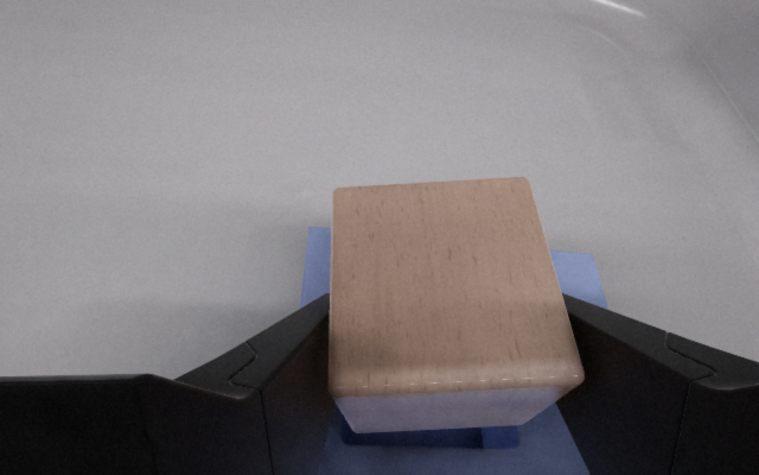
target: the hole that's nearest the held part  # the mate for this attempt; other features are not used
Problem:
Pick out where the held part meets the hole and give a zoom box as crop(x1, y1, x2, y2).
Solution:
crop(250, 85, 640, 475)
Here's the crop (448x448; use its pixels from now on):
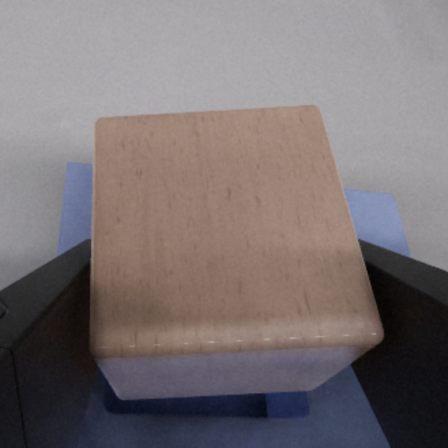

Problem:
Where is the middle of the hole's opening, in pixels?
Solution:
(204, 307)

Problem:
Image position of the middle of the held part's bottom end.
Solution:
(206, 296)

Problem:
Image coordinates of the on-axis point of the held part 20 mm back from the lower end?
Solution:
(211, 265)

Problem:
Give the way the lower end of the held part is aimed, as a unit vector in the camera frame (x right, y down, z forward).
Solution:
[0.04, 0.53, 0.85]

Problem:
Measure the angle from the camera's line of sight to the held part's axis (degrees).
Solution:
19

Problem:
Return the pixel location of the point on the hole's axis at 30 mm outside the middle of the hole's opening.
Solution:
(242, 266)

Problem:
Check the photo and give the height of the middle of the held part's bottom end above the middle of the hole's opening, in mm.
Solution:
6.9

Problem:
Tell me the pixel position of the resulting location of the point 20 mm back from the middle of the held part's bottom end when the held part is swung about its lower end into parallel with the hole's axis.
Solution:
(230, 268)

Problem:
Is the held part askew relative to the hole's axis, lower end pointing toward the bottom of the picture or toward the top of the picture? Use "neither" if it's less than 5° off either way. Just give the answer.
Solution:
neither

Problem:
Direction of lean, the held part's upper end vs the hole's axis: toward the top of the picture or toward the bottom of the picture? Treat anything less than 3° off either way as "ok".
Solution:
ok

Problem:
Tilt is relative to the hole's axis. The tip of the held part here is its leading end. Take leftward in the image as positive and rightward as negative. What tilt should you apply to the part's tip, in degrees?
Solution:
12°

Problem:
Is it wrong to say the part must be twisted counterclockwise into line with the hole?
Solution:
Yes

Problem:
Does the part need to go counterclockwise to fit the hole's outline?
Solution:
No

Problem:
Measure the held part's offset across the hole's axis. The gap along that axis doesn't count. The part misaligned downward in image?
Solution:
No

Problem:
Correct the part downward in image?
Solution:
Yes

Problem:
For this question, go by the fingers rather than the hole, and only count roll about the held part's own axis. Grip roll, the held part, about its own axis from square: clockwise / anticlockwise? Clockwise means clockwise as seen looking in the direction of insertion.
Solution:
Anticlockwise
